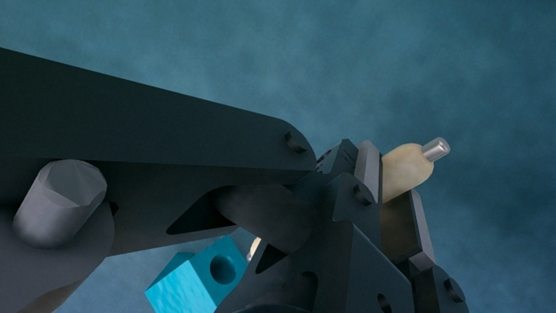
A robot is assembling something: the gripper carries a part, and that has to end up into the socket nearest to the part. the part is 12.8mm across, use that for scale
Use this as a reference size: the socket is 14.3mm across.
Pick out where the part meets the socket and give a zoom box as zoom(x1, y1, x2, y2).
zoom(190, 213, 290, 313)
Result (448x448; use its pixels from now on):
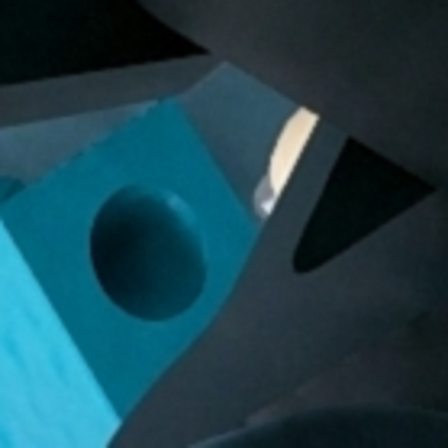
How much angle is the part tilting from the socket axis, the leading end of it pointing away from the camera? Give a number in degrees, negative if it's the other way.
-0.5
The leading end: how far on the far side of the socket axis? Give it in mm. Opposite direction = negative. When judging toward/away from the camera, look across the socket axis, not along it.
6.4
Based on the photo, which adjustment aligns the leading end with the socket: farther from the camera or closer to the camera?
Closer
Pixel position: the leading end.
[265, 204]
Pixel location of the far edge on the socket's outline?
[199, 221]
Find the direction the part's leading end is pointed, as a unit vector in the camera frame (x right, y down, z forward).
[-0.61, 0.52, 0.60]
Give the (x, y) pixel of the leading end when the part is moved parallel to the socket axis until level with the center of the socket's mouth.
[202, 241]
